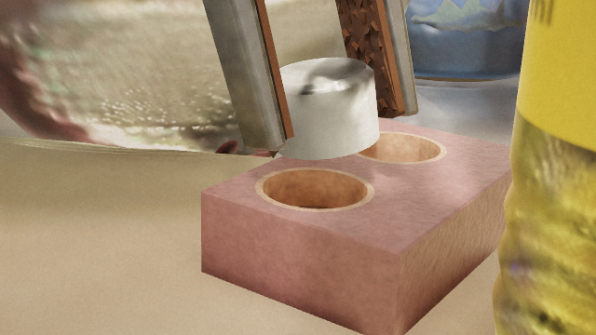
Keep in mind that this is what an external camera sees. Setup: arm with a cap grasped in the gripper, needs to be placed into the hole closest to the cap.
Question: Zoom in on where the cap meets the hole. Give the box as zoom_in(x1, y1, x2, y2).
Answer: zoom_in(180, 40, 410, 270)
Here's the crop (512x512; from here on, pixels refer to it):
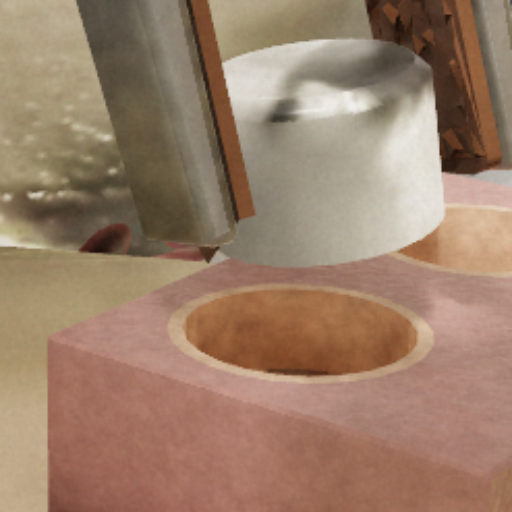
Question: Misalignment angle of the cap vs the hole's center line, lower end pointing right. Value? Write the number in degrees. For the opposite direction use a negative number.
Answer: 9
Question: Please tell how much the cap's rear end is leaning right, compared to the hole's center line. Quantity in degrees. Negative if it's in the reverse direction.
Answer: -9
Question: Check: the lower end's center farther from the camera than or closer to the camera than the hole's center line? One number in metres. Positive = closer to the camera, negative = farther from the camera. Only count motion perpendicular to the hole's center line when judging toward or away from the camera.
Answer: 0.002
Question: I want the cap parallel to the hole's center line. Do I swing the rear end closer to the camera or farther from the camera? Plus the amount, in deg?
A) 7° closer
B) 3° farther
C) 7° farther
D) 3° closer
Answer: B
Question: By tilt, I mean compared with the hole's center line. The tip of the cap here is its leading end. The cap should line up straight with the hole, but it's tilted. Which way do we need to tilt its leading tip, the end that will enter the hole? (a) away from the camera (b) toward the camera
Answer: b
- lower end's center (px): (326, 221)
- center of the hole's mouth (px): (300, 329)
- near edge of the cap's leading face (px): (325, 265)
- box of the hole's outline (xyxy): [182, 288, 417, 376]
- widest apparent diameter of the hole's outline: 236 px
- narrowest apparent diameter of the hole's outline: 87 px
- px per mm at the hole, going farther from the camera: 2.8
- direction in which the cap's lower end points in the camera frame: [0.12, 0.92, 0.38]
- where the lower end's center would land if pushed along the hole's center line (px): (320, 337)
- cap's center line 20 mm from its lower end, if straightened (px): (334, 65)
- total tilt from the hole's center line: 9°
